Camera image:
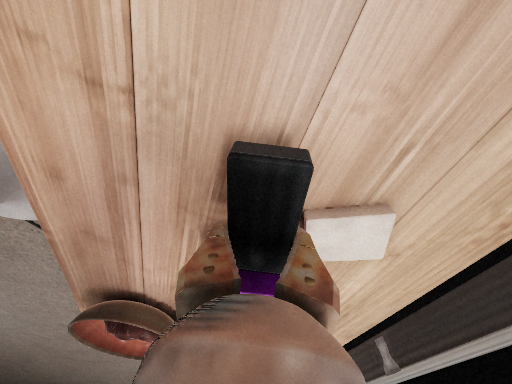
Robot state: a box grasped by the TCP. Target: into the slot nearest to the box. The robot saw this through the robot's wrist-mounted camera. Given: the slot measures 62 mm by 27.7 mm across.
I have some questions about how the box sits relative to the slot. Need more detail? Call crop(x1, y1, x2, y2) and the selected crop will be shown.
crop(180, 140, 360, 320)
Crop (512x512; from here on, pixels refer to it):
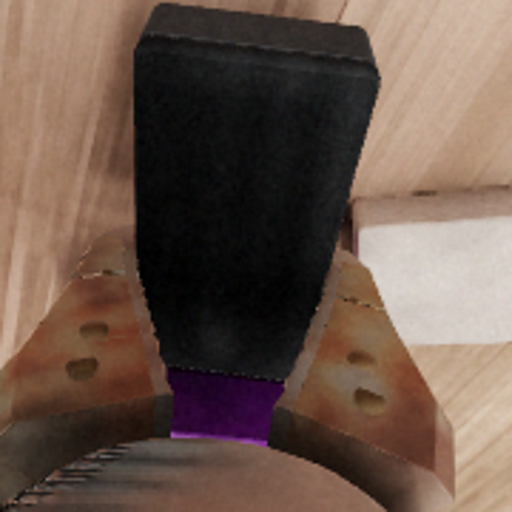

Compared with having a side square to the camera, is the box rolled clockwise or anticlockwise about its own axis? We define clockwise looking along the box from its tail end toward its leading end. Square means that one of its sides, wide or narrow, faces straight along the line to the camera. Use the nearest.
anticlockwise

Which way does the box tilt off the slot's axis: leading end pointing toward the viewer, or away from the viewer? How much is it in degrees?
away, 1.0°

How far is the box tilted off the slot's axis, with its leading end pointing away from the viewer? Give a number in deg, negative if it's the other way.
+1.0

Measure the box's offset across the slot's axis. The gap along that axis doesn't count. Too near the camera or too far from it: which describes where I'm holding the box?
Too near the camera.

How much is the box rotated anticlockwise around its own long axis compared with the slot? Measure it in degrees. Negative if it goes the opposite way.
-1.1

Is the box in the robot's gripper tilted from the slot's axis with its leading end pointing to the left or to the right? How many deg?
right, 0.5°

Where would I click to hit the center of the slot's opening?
(227, 345)

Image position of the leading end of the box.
(221, 344)

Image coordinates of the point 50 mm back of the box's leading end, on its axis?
(233, 254)

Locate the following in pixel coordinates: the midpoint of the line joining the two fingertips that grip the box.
(229, 254)

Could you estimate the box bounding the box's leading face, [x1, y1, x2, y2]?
[140, 307, 296, 384]

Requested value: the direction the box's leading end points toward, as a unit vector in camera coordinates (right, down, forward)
[-0.08, 0.80, 0.60]

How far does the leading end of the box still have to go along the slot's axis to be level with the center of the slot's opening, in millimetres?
4.6 mm

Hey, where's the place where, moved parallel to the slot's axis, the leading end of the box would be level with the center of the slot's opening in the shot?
(220, 351)
